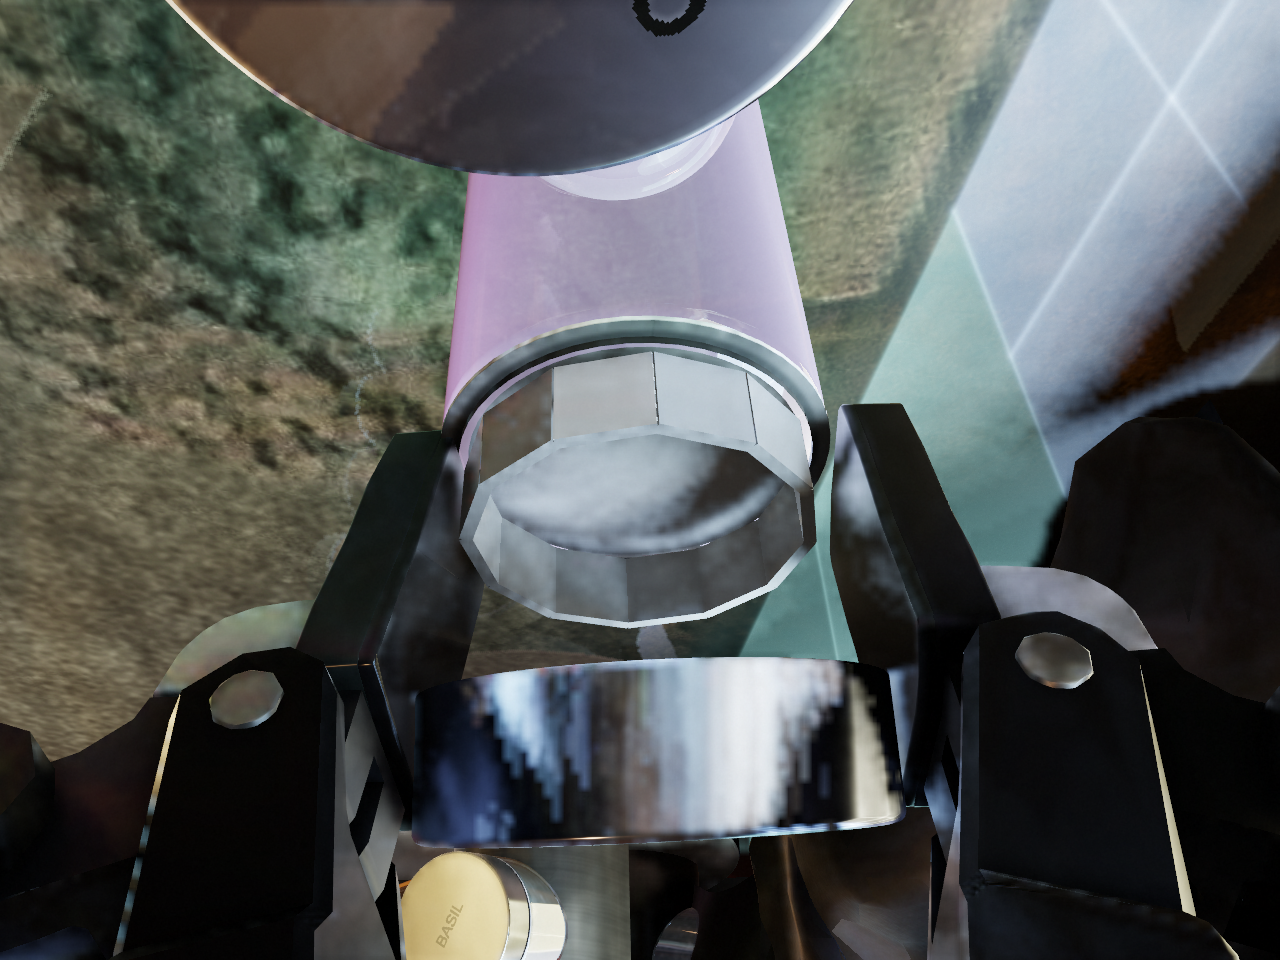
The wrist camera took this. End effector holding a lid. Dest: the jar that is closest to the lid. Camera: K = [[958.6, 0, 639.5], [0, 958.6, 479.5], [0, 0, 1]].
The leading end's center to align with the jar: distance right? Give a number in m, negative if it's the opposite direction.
-0.0004
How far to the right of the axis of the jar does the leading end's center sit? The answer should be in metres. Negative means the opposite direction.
0.0004
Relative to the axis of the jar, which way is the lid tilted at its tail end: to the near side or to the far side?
far side
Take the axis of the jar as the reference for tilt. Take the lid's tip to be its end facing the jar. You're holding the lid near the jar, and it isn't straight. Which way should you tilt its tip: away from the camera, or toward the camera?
away
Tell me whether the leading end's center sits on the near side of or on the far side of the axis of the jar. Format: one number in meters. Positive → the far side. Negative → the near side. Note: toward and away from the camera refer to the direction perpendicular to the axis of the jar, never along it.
-0.0004
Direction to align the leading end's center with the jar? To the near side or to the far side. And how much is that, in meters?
0.0004 m to the far side
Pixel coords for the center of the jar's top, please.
[640, 541]
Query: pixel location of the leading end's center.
[652, 690]
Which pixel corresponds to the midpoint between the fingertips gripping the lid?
[645, 488]
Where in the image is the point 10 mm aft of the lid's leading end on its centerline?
[657, 802]
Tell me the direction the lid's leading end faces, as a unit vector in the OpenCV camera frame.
[-0.05, -0.95, 0.31]
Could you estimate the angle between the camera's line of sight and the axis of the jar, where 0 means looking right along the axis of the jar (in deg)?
56
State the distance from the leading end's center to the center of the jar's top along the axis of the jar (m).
0.0171
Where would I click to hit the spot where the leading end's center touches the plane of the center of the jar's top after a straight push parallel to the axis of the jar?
[643, 539]
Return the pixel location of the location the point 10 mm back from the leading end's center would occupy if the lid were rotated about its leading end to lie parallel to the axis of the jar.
[658, 795]
